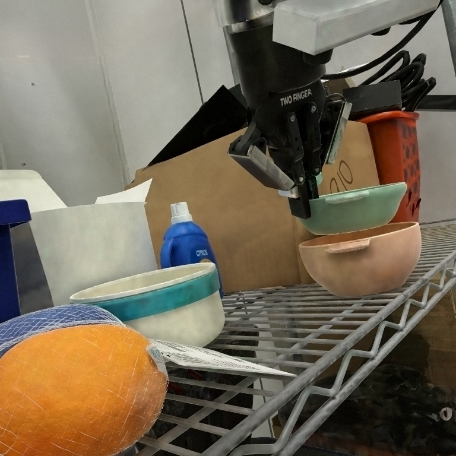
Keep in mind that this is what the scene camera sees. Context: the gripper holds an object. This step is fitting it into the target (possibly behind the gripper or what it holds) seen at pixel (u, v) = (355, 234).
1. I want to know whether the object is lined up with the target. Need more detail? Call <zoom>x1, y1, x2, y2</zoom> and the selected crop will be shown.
<zoom>216, 110, 456, 350</zoom>
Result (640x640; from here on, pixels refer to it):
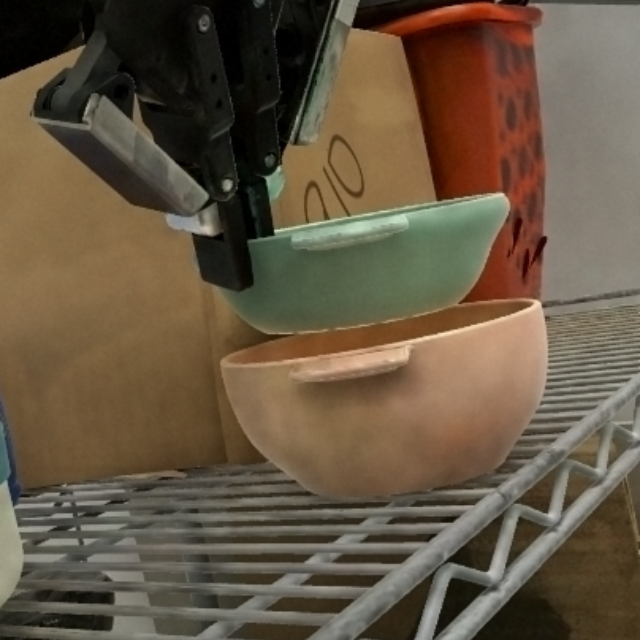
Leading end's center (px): (358, 315)
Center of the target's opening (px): (372, 331)
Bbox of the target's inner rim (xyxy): [225, 300, 533, 363]
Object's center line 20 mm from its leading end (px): (350, 266)
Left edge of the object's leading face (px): (258, 331)
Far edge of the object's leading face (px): (357, 306)
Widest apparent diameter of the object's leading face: 209 px
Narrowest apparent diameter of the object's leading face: 21 px
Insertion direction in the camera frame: [0.21, 0.98, 0.02]
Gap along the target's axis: 6.0 mm
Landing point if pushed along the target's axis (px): (361, 330)

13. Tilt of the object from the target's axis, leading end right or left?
Left

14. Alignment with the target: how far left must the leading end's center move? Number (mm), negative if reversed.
-3.9

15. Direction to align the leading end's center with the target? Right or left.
Right

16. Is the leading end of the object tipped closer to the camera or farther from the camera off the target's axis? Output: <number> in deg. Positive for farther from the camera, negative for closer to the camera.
+2

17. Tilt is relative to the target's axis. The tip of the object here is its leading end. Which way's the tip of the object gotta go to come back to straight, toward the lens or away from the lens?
Toward

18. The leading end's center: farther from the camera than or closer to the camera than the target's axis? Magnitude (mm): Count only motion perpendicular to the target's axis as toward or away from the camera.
Unclear from this view: somewhere between 2.0 mm farther and 29.0 mm farther. A closer look or another angle would help.
